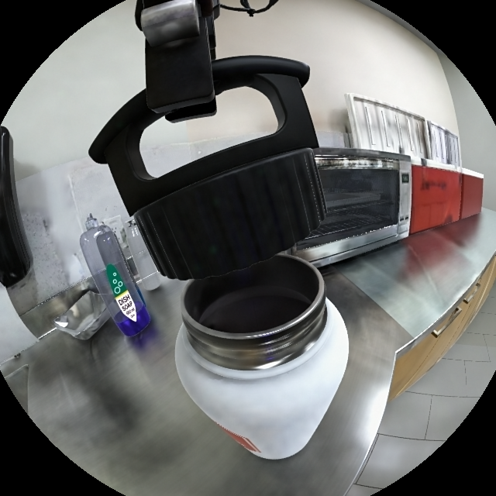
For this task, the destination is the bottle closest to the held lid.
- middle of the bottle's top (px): (249, 281)
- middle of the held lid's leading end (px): (238, 227)
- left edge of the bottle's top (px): (180, 292)
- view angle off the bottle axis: 59°
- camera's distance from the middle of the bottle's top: 7.8 cm
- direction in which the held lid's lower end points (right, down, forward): [0.32, 0.86, 0.39]
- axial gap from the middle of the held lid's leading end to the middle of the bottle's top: 21.6 mm
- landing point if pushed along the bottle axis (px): (246, 275)
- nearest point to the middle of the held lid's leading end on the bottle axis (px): (241, 231)
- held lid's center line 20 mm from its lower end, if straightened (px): (229, 176)
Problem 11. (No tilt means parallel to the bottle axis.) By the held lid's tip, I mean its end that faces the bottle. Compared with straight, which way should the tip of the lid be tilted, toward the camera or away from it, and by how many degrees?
Toward the camera, 2°
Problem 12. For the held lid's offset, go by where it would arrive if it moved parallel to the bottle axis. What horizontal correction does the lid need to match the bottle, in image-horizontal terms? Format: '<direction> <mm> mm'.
right 0.9 mm
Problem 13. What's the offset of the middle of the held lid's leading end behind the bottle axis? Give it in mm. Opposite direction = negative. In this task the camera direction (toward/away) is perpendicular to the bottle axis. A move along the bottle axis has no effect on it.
6.0
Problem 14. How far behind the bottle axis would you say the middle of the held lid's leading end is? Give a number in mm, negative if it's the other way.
6.0
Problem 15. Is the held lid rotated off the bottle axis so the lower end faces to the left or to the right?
right
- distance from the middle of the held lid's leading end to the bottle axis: 6.1 mm
